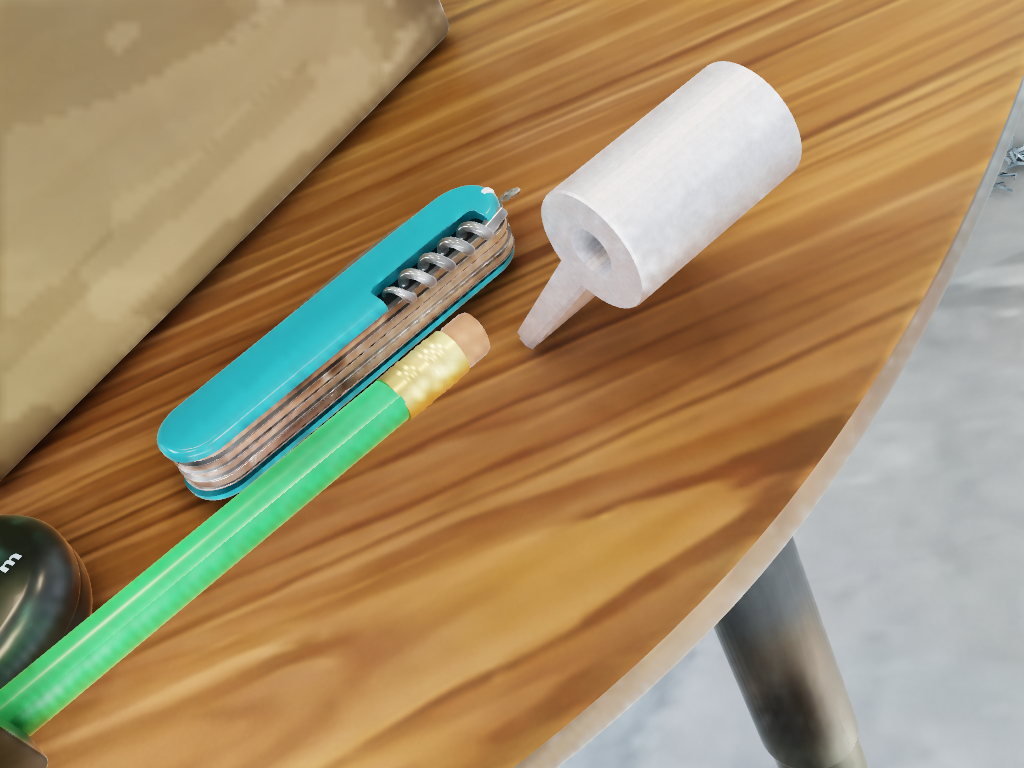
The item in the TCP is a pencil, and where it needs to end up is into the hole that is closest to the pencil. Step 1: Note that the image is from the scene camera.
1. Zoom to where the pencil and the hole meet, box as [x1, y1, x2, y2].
[330, 140, 640, 450]
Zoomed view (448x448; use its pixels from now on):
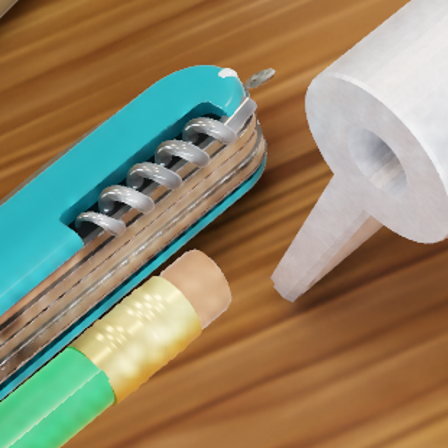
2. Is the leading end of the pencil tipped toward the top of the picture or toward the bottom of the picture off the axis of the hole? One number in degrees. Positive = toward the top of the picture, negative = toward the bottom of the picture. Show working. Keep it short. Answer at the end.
Leading end at (215, 273)
20 mm back along its center line: (86, 380)
If it were straight, that would be at (86, 379)
The difference has a component of 0.6 px toward the bottom of the picture
At about 8.84 px/mm, that's 0.6 / 8.84 = 0.1 mm
Its rear end leans asin(0.1 / 20) = 0° that way
Final answer: 0
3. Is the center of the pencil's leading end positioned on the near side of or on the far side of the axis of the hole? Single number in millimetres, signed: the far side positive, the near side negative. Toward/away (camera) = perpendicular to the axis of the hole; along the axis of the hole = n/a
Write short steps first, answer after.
Leading end at (215, 273), hole at (376, 161)
Gap along the axis ≈ 26.5 mm
Pushed straight in, it lands at (374, 141)
Its miss has a component of 10.9 px to the near side
Scale that way ≈ 3.54 px/mm
Offset = 10.9 / 3.54 = 3.1 mm
Final answer: -3.1
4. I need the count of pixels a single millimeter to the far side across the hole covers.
3.5
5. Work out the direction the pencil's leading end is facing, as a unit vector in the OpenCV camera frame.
[0.72, -0.62, 0.32]
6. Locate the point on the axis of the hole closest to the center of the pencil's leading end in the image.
(219, 292)
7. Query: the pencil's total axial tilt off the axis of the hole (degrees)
1 degree
